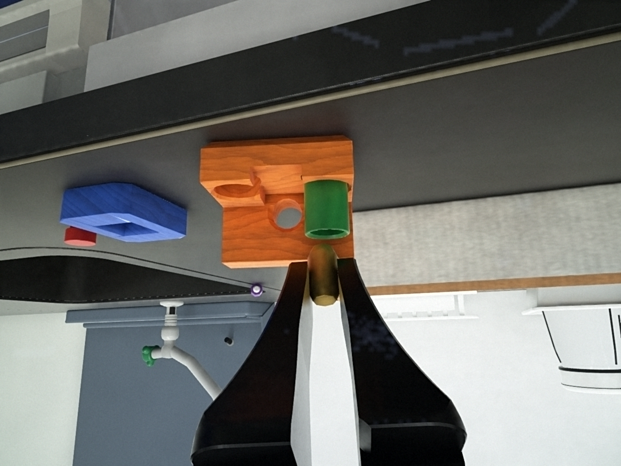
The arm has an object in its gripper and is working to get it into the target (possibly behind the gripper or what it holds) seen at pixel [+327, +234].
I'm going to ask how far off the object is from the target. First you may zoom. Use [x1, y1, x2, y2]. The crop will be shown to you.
[250, 220, 360, 330]
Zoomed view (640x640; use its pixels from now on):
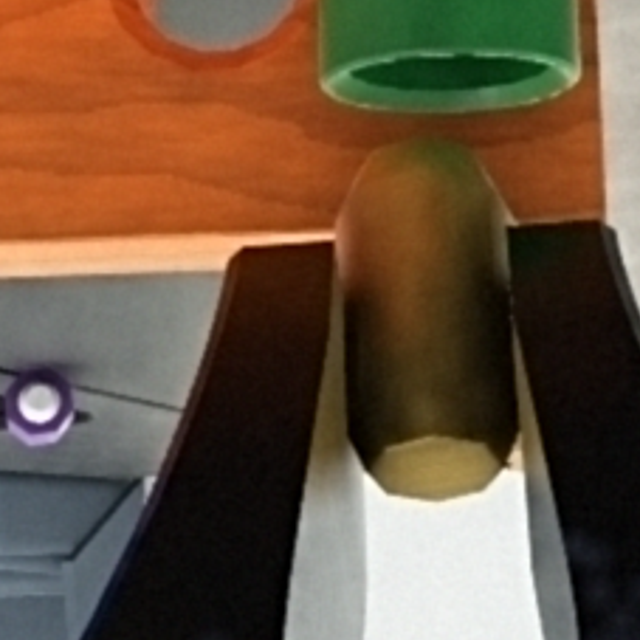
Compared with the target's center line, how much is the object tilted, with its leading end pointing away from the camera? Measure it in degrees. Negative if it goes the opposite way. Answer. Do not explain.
24.3
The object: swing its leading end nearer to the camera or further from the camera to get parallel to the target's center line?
nearer
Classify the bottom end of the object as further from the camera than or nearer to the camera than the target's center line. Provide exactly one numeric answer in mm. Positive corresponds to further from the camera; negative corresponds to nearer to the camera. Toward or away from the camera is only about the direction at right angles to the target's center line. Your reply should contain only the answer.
-1.6
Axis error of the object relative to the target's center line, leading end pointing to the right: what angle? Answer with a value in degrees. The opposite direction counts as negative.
-1.0
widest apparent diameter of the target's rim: 219 px
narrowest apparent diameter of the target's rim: 51 px
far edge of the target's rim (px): [449, 108]
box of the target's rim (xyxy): [339, 56, 558, 108]
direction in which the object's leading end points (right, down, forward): [-0.02, -0.79, 0.61]
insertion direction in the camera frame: [-0.02, -0.97, 0.24]
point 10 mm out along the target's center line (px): [454, 226]
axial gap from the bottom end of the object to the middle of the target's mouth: 6.5 mm
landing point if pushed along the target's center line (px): [417, 79]
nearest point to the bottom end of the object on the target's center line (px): [452, 175]
